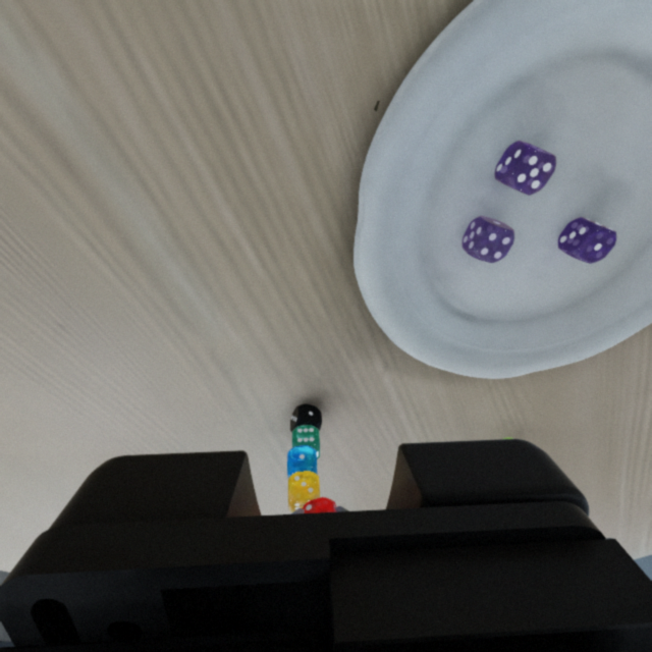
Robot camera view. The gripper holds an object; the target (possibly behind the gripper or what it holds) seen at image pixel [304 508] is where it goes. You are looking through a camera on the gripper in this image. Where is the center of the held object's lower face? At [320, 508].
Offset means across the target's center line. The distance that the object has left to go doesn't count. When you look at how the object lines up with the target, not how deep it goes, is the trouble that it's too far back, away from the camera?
No
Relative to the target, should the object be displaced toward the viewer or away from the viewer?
Away from the viewer
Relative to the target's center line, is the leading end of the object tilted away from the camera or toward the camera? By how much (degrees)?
12.4° away
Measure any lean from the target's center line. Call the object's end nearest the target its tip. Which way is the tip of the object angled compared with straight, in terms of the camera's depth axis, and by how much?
Away from the camera, 12.4°
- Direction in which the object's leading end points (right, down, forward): [-0.05, -0.38, 0.92]
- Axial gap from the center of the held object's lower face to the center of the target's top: 4 mm
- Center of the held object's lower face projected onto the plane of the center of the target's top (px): [320, 499]
